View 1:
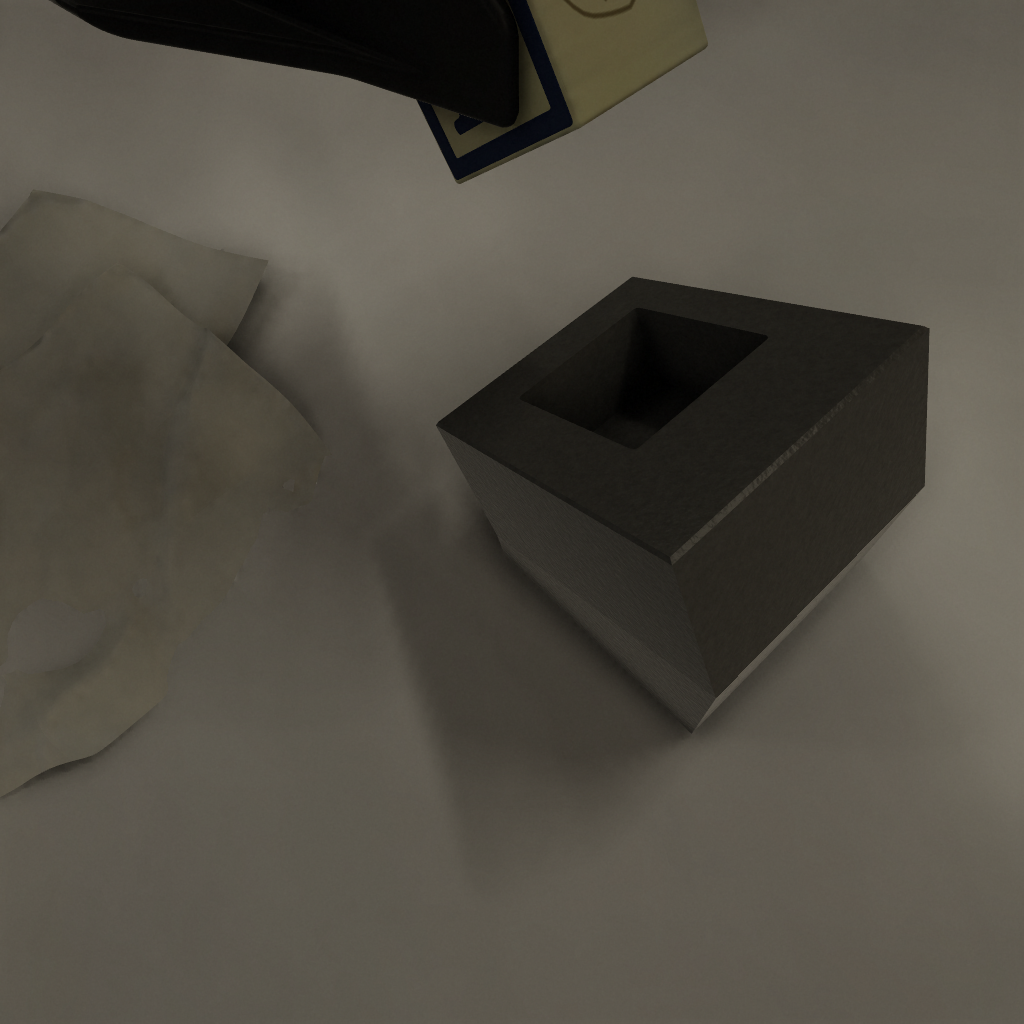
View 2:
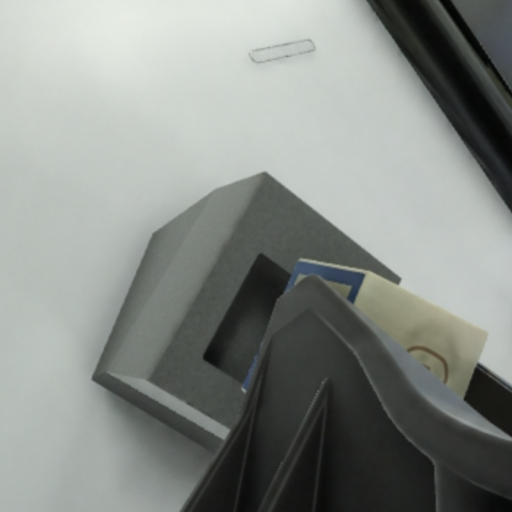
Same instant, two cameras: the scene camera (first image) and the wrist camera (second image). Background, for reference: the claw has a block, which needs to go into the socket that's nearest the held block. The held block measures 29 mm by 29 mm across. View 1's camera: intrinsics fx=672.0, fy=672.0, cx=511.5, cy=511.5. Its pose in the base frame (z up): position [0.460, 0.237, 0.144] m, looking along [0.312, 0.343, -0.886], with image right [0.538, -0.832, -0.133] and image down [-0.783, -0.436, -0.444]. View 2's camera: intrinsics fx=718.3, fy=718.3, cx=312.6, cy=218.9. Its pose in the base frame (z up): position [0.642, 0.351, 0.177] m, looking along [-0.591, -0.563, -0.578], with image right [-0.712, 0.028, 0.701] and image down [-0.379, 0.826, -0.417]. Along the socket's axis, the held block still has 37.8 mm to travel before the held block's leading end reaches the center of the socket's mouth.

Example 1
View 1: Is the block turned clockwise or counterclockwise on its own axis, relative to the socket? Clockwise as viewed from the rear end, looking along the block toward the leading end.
Counterclockwise

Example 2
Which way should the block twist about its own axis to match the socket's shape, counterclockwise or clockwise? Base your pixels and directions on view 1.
Clockwise

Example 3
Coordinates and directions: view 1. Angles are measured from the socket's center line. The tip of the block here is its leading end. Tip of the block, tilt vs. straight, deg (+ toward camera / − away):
9.7°

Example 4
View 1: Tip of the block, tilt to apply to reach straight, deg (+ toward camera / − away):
-9.7°

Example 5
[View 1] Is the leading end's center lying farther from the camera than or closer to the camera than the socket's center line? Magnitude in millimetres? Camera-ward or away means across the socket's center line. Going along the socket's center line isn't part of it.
10 mm farther

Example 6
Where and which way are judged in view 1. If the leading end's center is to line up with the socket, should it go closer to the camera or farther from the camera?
Closer
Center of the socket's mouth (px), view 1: (635, 369)
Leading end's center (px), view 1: (576, 120)
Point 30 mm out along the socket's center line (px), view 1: (584, 198)
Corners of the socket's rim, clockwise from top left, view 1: (517, 398), (636, 307), (770, 336), (634, 450)
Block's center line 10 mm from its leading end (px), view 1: (547, 46)
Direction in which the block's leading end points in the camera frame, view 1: [0.44, 0.77, 0.46]
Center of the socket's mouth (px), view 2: (277, 334)
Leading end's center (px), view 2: (326, 348)
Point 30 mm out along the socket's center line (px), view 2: (343, 336)
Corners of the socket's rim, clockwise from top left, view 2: (259, 251), (344, 313), (295, 417), (201, 358)
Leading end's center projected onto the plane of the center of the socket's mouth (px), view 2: (244, 343)
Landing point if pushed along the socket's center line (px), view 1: (638, 338)

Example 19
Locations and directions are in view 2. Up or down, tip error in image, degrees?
Up 9.1°

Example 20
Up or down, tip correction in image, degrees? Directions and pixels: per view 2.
Down 9.1°
